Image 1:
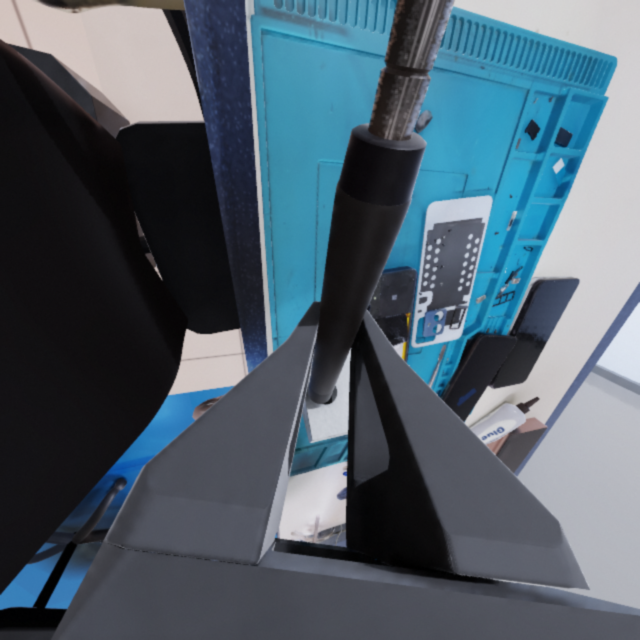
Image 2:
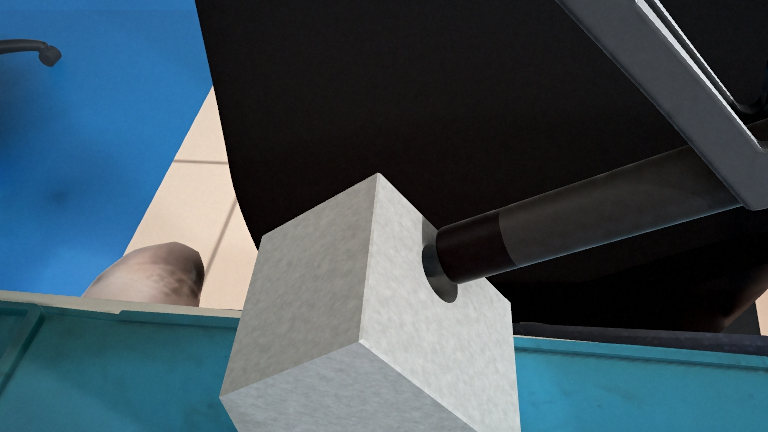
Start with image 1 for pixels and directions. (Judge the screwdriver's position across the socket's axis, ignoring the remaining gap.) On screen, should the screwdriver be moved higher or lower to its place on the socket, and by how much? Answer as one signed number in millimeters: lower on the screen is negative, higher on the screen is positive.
+1.2 mm
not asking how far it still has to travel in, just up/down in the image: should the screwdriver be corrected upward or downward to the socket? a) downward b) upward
b
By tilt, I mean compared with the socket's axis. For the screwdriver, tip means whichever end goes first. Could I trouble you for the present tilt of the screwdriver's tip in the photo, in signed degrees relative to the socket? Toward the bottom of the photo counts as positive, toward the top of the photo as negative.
+7°
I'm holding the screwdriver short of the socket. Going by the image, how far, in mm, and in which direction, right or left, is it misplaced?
4.3 mm, left
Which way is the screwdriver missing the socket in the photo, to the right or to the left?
It's missing it to the left.
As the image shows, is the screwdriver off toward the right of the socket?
No
